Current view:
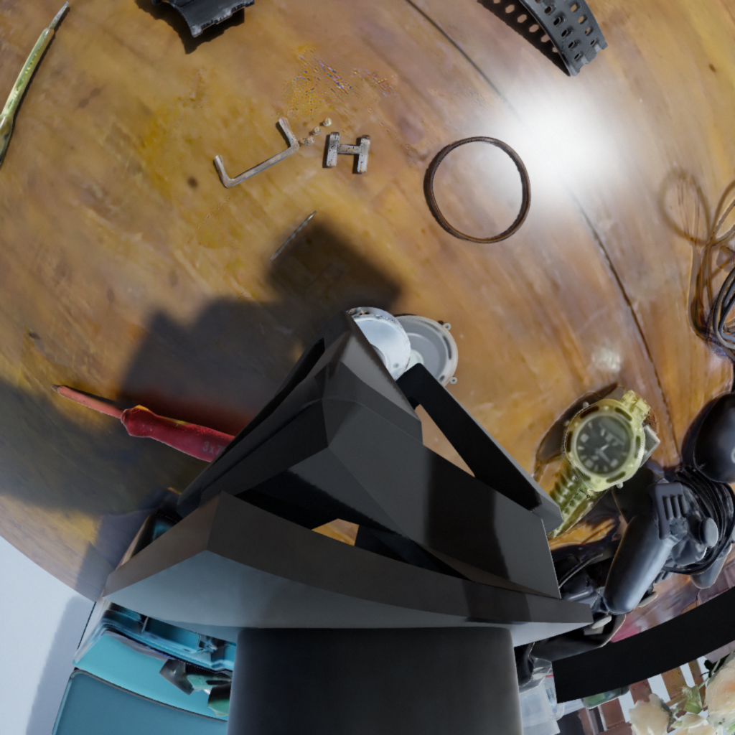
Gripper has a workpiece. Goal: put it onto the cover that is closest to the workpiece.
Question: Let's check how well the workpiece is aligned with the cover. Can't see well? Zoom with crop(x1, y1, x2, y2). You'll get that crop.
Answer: crop(250, 130, 600, 480)
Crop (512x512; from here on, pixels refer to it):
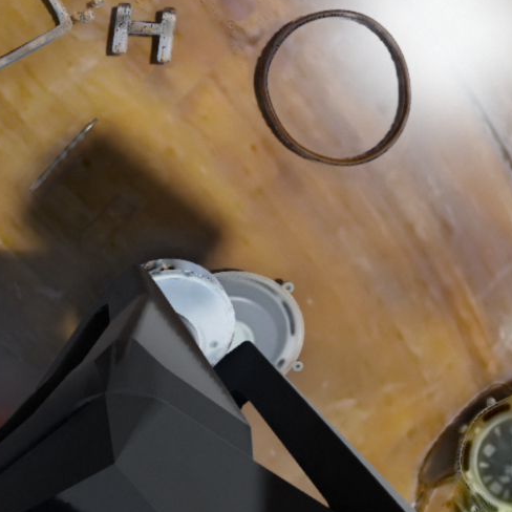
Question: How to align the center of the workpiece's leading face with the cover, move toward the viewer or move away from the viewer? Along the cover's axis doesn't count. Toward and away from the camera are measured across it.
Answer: away
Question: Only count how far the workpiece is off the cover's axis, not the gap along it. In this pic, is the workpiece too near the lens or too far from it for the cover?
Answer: Too near
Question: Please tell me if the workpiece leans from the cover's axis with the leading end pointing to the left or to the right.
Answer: left
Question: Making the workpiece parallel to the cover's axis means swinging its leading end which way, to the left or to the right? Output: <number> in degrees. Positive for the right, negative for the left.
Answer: 7
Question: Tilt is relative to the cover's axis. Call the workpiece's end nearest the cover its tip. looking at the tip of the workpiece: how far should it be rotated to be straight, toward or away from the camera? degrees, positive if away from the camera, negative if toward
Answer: +3°
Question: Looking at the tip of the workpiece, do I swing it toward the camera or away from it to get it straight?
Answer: Away
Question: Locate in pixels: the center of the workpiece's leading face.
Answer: [165, 319]
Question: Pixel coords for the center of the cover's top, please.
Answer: [229, 344]
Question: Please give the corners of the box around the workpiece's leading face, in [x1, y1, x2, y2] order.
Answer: [101, 259, 228, 373]
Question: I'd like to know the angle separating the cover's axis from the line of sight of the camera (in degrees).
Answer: 30 degrees
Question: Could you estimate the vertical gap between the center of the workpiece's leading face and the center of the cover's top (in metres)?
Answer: 0.004 m
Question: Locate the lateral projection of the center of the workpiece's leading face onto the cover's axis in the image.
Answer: [230, 351]
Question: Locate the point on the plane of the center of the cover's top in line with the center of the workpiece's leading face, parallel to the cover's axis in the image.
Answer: [165, 313]
